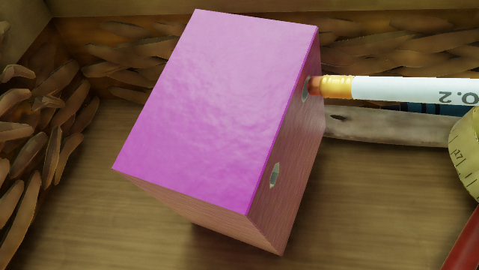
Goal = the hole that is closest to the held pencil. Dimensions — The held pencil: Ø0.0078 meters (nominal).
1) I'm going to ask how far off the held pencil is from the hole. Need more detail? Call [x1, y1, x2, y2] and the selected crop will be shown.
[270, 20, 390, 140]
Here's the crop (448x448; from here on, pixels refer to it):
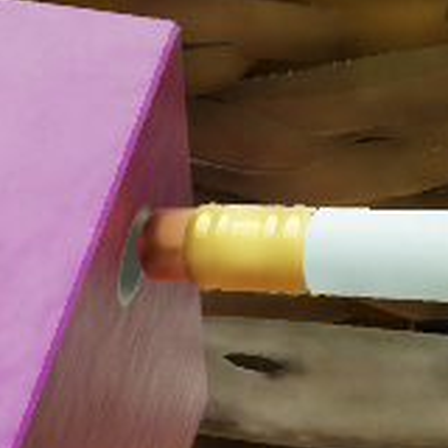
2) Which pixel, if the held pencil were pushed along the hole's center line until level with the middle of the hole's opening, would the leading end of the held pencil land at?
(131, 241)
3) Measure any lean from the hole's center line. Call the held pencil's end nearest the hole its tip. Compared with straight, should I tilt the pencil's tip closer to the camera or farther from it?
Closer to the camera.
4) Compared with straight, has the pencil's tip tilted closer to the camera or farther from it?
Farther from the camera.
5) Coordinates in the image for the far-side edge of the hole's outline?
(144, 258)
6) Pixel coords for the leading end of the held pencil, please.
(149, 244)
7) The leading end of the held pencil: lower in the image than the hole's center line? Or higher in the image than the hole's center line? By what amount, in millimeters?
Higher, 1 mm
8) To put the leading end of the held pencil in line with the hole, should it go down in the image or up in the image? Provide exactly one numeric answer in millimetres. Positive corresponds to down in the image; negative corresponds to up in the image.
+1
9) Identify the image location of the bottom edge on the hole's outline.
(124, 301)
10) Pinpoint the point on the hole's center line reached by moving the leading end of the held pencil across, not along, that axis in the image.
(152, 260)
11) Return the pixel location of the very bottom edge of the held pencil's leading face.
(145, 280)
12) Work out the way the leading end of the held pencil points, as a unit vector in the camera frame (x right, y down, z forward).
[-0.81, -0.11, 0.57]
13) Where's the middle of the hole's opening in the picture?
(134, 256)
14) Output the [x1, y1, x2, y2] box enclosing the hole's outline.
[120, 212, 148, 300]
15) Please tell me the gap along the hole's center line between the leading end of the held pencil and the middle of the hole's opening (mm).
2 mm
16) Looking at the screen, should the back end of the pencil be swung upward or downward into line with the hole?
downward
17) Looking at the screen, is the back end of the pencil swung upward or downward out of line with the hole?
upward
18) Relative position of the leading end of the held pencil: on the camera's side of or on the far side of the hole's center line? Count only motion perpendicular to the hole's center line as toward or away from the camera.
Camera's side
